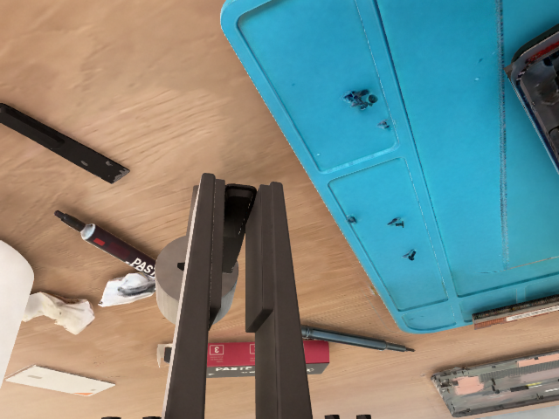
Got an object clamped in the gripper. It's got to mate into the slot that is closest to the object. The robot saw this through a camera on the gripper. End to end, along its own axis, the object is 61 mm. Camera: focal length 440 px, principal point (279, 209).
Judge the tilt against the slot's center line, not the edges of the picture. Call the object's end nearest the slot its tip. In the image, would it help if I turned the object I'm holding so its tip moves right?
Yes
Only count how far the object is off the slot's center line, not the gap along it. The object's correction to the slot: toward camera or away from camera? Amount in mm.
Away from camera, 10.4 mm.
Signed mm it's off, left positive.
-7.0 mm
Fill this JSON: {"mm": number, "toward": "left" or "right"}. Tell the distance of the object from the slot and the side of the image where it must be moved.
{"mm": 7.0, "toward": "left"}
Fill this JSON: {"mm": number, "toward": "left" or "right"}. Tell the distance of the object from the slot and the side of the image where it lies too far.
{"mm": 7.0, "toward": "right"}
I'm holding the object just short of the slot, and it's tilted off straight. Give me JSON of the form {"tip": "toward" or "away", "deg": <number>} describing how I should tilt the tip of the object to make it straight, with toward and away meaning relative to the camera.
{"tip": "toward", "deg": 4}
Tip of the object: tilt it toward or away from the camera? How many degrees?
Toward, 4°
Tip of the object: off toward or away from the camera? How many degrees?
Away, 4°
